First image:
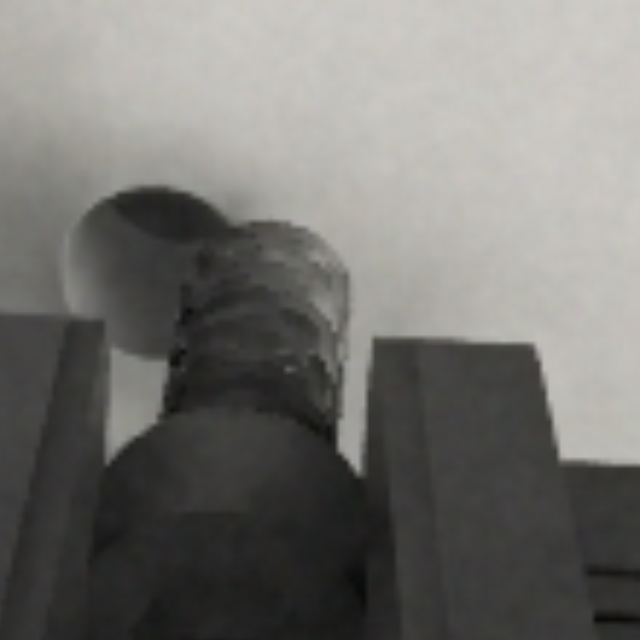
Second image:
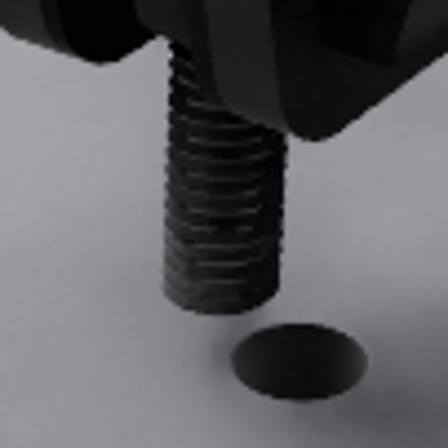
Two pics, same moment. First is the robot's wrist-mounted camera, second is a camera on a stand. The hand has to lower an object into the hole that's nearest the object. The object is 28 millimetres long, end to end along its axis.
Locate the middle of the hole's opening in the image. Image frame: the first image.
(155, 274)

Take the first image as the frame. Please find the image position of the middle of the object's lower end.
(267, 291)

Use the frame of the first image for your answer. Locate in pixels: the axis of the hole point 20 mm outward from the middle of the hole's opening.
(106, 471)

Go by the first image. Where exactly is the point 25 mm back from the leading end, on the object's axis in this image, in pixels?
(224, 599)

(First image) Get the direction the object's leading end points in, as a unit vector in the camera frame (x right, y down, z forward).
[0.09, -0.36, 0.93]

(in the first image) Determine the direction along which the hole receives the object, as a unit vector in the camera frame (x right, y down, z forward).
[0.10, -0.28, 0.95]

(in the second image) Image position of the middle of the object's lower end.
(220, 289)

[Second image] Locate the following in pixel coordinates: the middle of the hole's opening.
(300, 360)

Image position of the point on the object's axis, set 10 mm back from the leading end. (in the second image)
(226, 155)

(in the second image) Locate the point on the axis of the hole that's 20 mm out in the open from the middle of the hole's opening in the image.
(302, 97)

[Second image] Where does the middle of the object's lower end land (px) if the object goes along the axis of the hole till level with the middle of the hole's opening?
(221, 338)

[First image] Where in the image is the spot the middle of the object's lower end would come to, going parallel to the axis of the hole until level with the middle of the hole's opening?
(274, 256)

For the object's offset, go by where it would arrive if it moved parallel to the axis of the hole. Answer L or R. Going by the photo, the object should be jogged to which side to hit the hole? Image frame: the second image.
R

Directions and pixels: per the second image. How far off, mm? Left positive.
5.3 mm

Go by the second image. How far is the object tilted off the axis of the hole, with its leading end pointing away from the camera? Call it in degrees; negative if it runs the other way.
-4

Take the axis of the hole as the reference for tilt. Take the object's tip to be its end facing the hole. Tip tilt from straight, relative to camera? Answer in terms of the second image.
4° toward the camera.

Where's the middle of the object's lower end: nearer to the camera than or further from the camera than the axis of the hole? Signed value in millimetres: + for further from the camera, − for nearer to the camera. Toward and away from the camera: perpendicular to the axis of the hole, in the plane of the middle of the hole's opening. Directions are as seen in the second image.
2.6

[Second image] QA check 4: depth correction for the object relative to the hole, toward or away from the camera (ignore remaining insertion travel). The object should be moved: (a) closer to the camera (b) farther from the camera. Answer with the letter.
a

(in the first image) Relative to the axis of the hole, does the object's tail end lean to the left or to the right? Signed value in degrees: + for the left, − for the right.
-1

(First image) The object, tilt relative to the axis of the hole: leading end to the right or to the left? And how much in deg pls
Left, 1 degree
